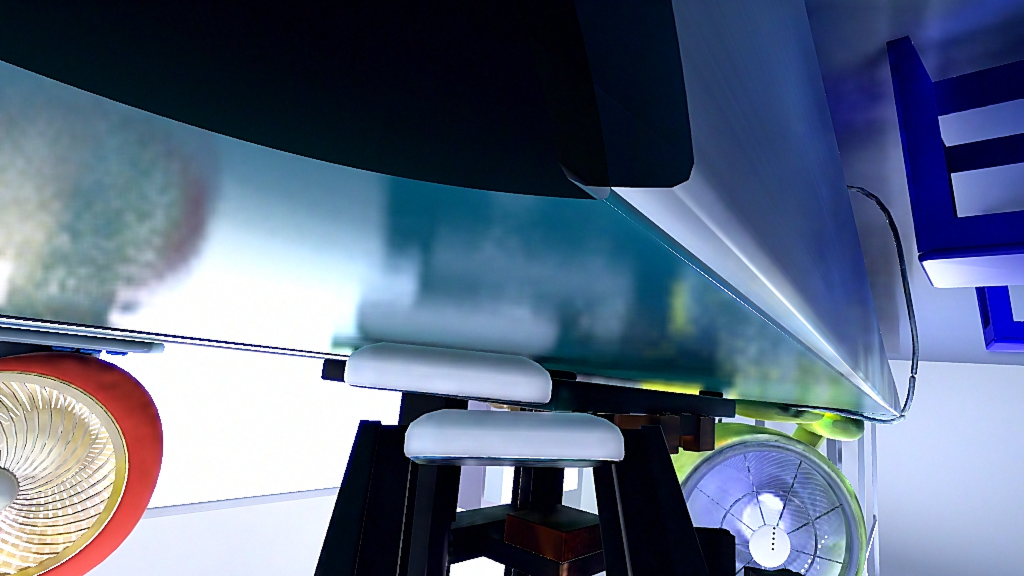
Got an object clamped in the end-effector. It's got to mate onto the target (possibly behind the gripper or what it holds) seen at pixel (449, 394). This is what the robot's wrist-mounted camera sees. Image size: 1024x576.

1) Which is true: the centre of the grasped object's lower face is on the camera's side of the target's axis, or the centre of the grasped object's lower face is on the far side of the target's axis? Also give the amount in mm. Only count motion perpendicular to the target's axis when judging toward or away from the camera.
Hard to tell from this view: probably between 10.0 mm to the camera's side and 6.0 mm to the far side. I'd look again from closer, or from another side.
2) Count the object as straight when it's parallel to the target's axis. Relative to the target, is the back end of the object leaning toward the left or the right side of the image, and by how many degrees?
Toward the right side, 4 degrees
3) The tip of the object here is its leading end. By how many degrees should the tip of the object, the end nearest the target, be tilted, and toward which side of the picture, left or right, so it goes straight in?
4° to the right
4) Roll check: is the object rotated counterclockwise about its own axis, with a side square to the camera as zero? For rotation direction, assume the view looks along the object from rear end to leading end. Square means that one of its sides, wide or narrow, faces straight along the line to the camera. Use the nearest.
no
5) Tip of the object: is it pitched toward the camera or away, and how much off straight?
Away, 11°
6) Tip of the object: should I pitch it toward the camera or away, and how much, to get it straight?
Toward, 11°
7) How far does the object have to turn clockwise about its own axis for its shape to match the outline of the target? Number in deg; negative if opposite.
-1
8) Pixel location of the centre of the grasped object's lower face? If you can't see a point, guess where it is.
[511, 417]
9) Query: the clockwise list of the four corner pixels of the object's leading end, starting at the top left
[421, 405], [612, 411], [580, 426], [428, 422]
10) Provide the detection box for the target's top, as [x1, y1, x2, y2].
[345, 384, 548, 405]
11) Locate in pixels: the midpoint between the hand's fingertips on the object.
[509, 440]
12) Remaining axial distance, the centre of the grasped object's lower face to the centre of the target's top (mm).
3.8 mm
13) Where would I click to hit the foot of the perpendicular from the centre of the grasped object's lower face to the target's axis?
[448, 409]
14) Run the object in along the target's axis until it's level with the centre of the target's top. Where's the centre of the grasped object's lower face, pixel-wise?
[512, 401]
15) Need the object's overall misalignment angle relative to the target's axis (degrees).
12
